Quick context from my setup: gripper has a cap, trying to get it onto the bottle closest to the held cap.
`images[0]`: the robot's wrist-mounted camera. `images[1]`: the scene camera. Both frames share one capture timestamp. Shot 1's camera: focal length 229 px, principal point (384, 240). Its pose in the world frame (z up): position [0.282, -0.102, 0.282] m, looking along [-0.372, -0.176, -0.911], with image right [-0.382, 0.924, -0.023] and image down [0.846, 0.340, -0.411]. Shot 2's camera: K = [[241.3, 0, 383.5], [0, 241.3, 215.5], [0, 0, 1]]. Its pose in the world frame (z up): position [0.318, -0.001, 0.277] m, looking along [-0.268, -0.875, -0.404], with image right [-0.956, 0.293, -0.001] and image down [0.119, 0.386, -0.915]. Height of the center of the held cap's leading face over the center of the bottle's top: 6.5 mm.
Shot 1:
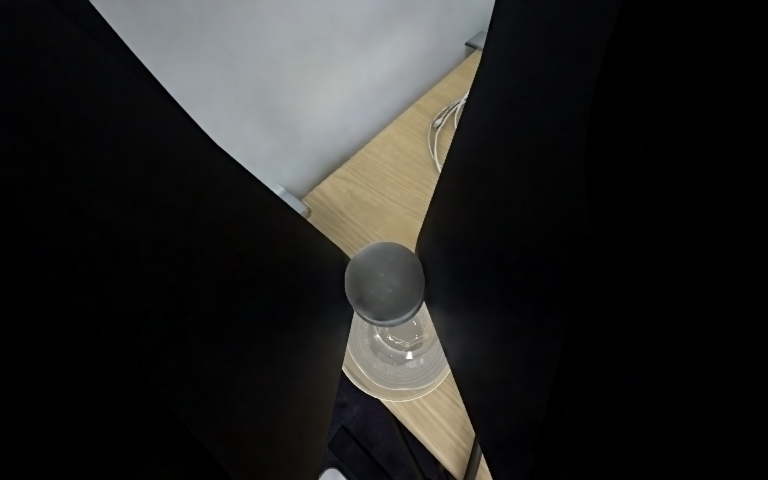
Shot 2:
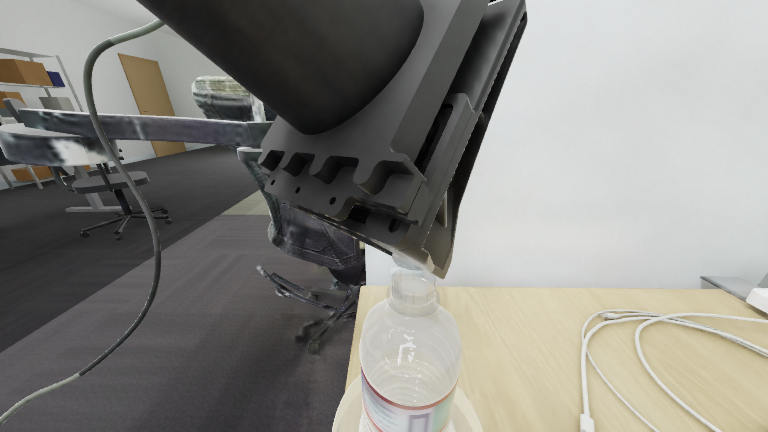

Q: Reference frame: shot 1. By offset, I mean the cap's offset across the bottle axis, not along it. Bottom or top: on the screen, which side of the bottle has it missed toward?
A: top
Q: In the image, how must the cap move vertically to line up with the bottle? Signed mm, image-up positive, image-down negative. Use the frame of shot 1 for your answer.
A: -10 mm
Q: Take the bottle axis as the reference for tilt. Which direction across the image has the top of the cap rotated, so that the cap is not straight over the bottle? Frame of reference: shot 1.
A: Left
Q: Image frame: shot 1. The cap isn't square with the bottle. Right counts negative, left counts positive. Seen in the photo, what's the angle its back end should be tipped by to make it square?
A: -4°
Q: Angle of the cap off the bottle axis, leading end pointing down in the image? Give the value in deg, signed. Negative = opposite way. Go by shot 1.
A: 0
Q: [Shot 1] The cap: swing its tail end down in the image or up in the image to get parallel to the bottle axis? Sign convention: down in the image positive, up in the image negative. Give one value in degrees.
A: 0
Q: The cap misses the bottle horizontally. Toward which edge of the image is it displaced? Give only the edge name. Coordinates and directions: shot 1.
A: left
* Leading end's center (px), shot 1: (386, 286)
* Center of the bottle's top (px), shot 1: (406, 315)
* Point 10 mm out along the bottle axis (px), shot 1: (408, 312)
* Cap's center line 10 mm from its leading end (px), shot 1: (384, 279)
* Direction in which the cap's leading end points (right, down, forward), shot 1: [0.09, 0.41, 0.91]
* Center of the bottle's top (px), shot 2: (414, 279)
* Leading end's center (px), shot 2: (416, 257)
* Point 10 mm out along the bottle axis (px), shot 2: (415, 264)
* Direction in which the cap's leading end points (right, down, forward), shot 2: [0.04, 0.94, 0.35]
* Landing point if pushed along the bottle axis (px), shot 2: (416, 266)
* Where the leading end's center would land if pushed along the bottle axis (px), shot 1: (386, 289)
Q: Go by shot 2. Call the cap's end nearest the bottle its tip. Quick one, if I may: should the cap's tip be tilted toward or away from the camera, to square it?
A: Away
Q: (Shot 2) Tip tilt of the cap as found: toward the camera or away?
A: As found, the tip is tilted 3° toward the camera.
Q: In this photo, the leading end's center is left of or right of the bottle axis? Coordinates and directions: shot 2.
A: Right
